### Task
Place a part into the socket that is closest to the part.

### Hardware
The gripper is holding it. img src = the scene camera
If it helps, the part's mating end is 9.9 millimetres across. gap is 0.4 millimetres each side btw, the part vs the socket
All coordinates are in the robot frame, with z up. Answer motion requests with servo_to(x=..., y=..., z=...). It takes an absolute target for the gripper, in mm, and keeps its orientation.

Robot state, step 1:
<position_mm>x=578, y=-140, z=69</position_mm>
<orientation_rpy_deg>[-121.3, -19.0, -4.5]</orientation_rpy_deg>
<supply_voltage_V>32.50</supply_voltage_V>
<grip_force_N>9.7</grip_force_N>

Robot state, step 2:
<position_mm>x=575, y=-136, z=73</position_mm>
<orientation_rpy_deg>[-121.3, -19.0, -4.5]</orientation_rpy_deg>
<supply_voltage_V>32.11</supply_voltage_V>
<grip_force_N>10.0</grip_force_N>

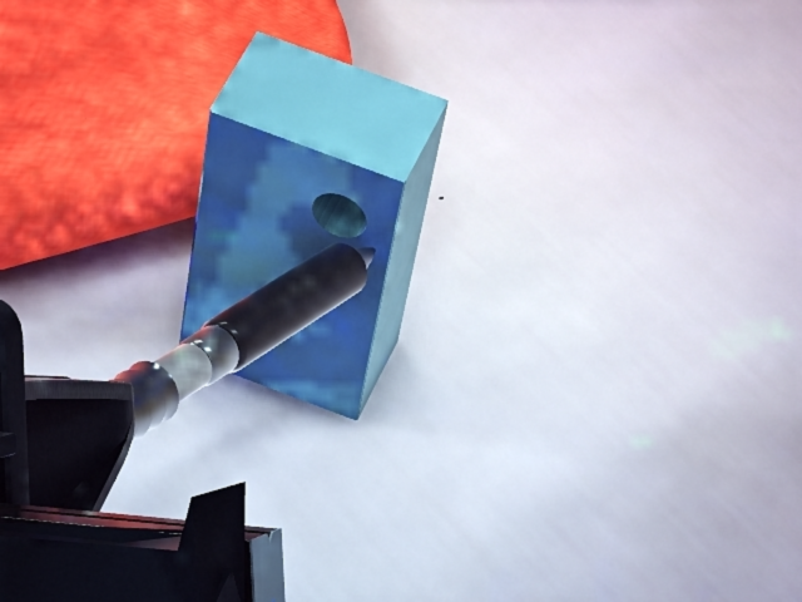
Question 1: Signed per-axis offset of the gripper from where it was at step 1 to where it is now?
x=-3, y=4, z=4
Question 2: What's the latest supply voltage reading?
32.11 V
